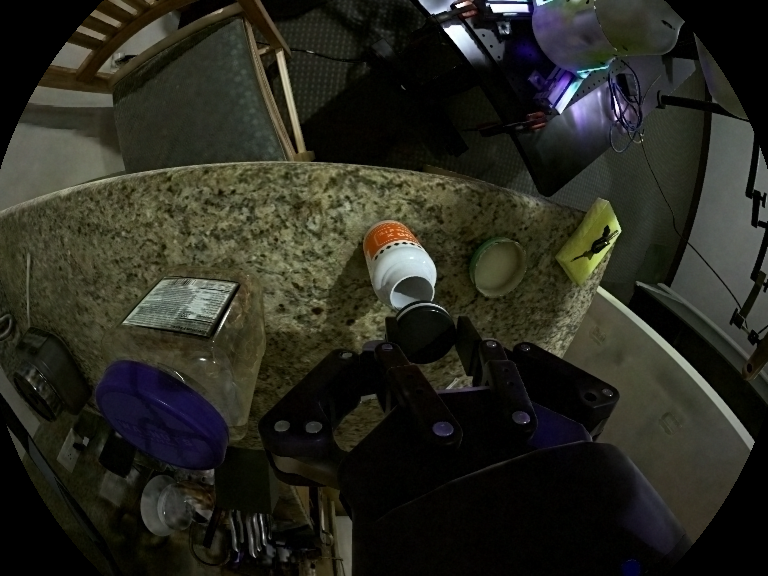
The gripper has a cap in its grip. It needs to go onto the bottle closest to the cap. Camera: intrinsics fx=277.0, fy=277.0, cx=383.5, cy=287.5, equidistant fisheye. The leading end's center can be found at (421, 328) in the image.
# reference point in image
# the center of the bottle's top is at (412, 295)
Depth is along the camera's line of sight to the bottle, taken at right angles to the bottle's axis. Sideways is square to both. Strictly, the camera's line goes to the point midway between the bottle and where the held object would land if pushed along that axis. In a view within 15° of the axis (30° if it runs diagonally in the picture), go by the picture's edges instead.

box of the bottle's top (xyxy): [390, 274, 434, 314]
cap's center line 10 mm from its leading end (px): (424, 335)
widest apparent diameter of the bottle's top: 46 px
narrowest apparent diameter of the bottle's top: 38 px
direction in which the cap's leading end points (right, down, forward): [-0.06, -0.29, 0.96]
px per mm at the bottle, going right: 1.5
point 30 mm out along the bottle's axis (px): (424, 320)
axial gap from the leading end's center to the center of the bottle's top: 19.4 mm
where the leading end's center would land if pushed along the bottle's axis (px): (414, 312)
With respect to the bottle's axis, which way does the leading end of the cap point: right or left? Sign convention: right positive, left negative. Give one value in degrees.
0
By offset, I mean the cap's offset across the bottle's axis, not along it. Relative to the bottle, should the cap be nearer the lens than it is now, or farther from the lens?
Nearer
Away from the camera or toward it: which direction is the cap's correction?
Toward the camera.
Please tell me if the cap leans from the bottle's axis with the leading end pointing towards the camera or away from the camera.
away
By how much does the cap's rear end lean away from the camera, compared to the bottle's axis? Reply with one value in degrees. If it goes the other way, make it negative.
-14
